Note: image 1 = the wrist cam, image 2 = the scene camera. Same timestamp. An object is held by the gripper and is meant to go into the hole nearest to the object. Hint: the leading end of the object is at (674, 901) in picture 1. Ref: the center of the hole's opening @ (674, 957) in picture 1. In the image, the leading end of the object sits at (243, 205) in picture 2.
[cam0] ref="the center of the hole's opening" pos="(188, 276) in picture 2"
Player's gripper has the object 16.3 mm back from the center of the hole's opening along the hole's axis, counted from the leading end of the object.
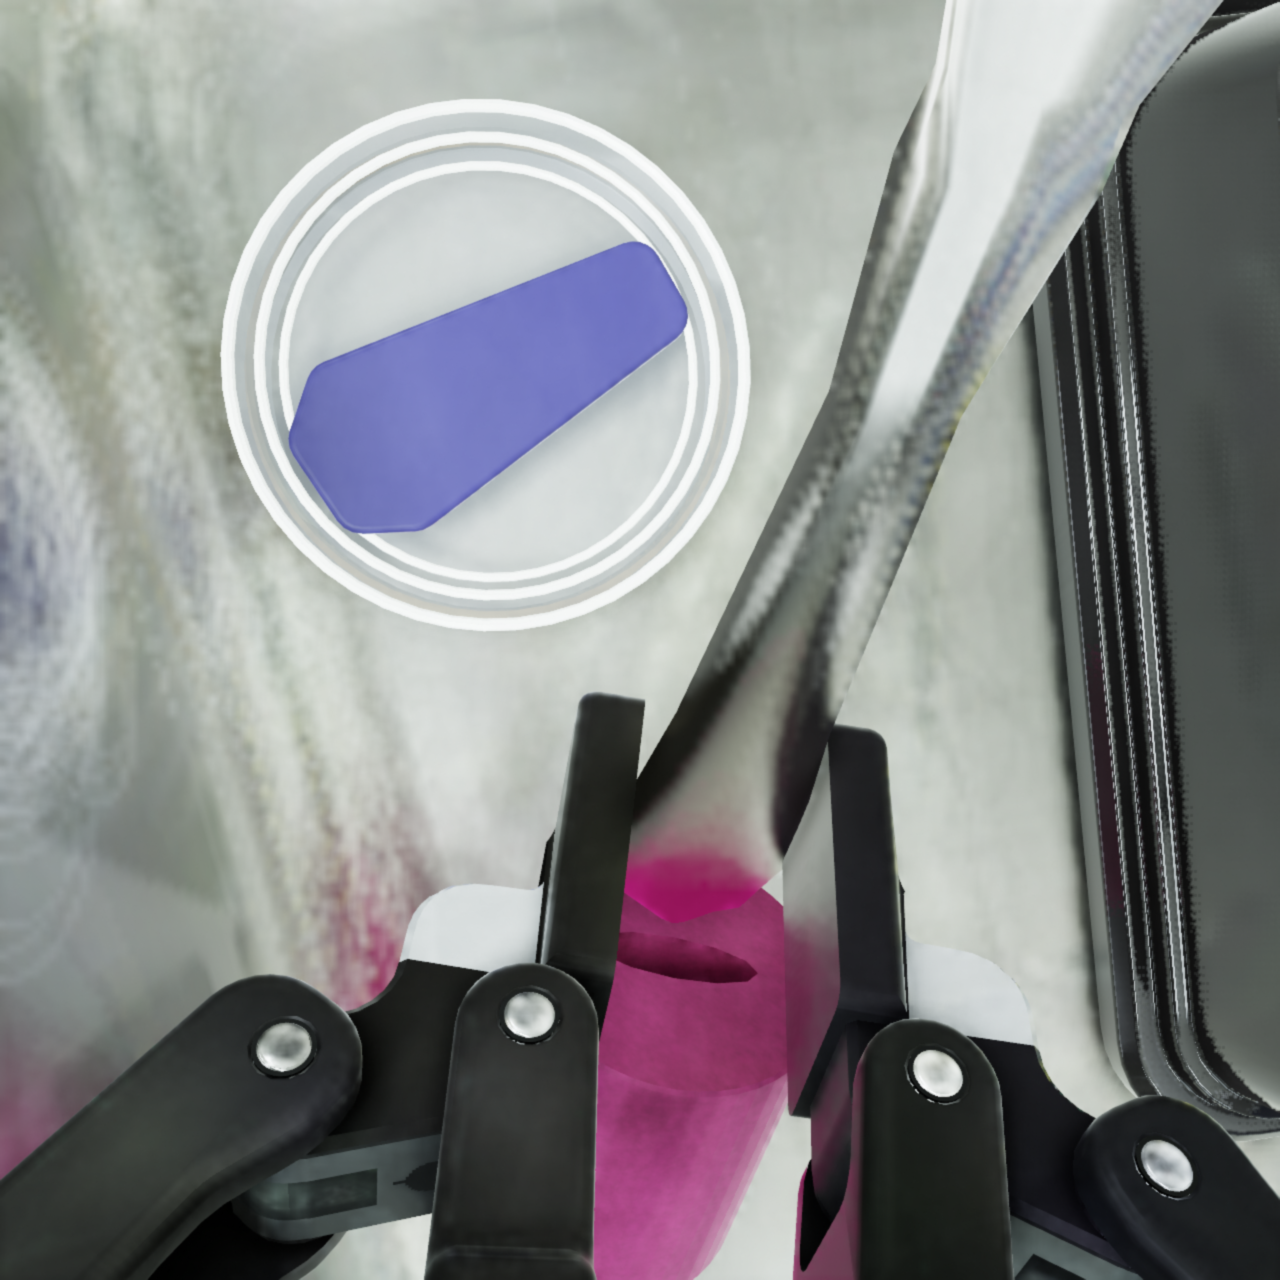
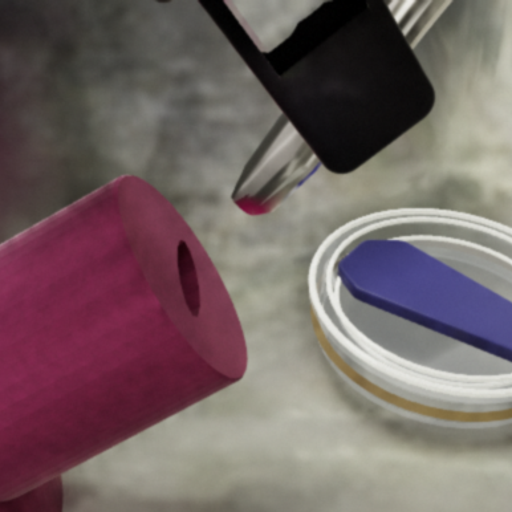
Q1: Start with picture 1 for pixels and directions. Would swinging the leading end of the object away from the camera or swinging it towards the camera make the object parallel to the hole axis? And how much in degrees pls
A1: towards, 21 degrees
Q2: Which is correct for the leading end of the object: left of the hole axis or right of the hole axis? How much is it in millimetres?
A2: left, 2.4 mm
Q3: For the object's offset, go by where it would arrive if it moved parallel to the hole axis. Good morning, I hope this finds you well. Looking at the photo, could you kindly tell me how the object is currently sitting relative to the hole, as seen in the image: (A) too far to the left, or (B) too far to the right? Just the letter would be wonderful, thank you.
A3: A
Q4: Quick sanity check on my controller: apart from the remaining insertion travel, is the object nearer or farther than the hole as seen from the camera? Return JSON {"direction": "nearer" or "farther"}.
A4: {"direction": "nearer"}
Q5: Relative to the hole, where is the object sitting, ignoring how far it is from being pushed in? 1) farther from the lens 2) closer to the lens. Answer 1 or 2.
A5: 2
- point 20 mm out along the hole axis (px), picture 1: (708, 857)
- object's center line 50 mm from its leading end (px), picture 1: (763, 704)
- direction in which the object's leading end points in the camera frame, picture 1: [-0.16, 0.56, 0.81]
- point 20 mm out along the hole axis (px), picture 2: (277, 227)
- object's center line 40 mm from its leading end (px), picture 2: (384, 39)
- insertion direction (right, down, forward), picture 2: [-0.88, 0.47, 0.09]
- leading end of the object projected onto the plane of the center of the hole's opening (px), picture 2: (170, 245)
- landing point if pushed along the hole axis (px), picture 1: (647, 983)
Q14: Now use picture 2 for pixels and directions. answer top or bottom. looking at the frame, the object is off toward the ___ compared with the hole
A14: top
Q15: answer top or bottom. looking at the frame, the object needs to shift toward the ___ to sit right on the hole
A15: bottom
